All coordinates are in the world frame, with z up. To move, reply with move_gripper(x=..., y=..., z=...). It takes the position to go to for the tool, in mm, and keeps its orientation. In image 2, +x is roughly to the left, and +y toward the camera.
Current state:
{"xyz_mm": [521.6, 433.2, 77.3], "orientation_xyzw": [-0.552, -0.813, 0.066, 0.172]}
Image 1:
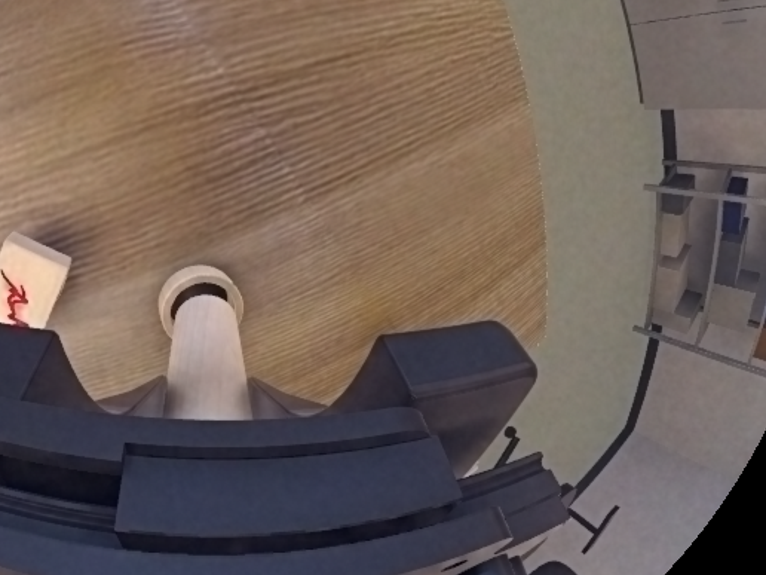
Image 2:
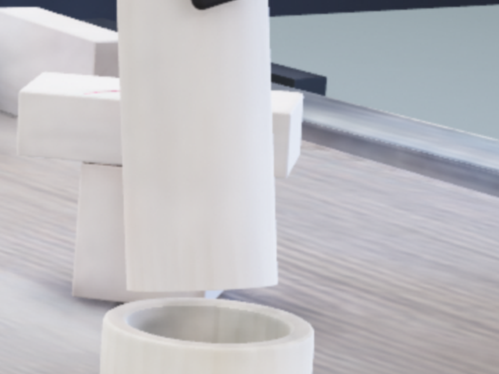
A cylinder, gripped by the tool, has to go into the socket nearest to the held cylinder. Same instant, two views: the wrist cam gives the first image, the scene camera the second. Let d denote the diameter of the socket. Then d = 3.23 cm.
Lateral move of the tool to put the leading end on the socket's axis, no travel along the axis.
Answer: move_gripper(x=519.8, y=432.6, z=77.3)
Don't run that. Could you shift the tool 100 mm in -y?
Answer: move_gripper(x=521.6, y=333.2, z=77.3)
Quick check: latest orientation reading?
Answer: [-0.552, -0.813, 0.066, 0.172]
